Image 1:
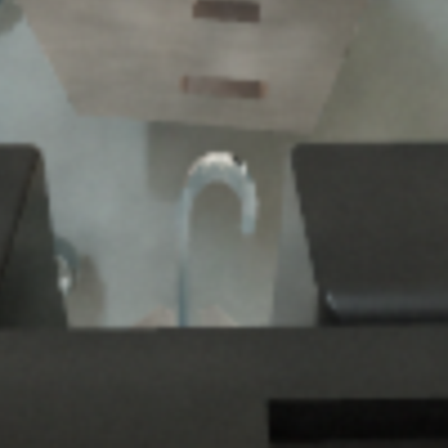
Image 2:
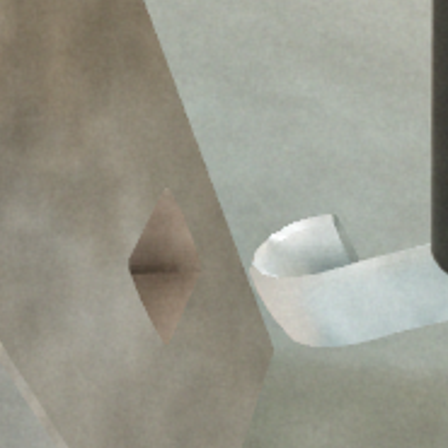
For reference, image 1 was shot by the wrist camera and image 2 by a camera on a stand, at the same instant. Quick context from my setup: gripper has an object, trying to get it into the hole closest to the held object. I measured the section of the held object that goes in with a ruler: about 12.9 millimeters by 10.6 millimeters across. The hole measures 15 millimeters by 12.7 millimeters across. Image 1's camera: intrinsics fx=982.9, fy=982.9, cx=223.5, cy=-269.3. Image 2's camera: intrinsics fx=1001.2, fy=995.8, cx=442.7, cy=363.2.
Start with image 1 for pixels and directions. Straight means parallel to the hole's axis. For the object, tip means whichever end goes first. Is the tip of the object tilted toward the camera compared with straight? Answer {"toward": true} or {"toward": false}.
{"toward": false}

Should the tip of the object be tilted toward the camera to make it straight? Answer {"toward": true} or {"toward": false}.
{"toward": true}

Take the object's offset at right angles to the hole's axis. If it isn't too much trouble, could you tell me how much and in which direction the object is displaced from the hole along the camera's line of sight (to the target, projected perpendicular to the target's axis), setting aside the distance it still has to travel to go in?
5 mm away from the camera

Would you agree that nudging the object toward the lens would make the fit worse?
No

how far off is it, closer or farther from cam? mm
farther, 5 mm

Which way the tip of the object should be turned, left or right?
It should be turned to the right.
